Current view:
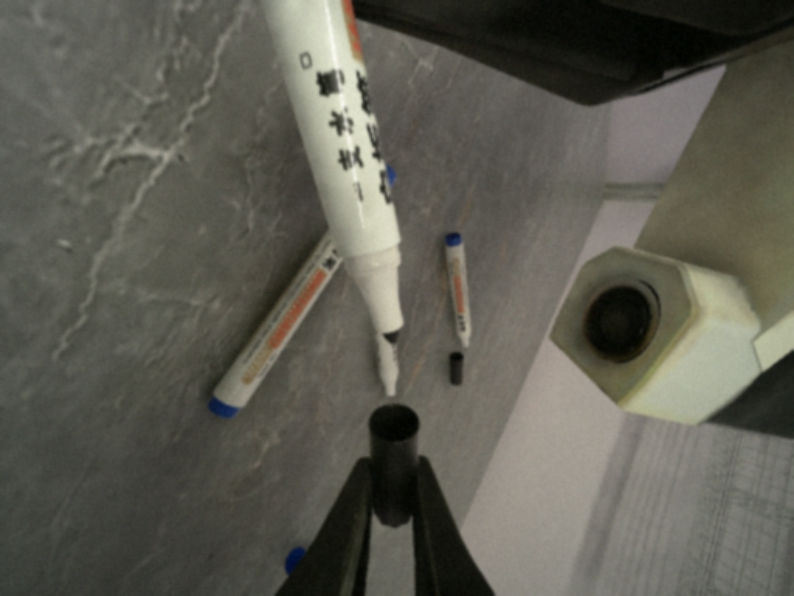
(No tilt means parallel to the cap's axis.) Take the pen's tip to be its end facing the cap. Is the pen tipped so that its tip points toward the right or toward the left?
Its tip points toward the right.
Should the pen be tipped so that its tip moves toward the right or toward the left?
Its tip should move toward the left.
